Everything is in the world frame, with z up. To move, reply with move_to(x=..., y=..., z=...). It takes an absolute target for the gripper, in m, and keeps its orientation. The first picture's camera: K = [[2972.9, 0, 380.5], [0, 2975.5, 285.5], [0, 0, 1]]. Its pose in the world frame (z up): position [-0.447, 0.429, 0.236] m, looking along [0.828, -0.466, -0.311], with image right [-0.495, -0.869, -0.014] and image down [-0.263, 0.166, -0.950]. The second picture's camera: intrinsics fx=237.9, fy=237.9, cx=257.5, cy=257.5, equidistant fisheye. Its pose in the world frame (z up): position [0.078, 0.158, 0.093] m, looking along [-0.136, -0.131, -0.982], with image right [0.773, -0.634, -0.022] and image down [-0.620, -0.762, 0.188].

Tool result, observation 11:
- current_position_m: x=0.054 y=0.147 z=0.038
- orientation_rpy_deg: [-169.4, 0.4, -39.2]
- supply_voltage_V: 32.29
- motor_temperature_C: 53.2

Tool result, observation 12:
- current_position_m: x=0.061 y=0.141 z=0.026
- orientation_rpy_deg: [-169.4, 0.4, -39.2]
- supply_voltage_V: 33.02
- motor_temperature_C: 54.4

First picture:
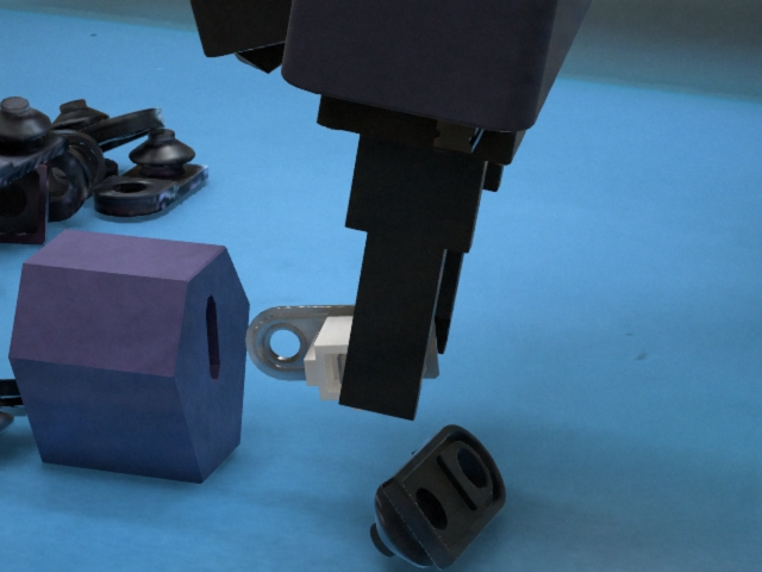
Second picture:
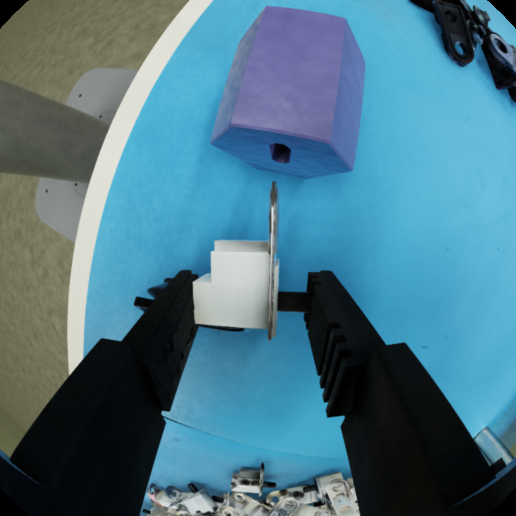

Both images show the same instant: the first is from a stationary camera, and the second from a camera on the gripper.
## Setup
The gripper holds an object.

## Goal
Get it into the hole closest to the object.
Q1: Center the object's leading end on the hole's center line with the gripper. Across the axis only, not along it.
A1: move_to(x=0.061, y=0.141, z=0.026)
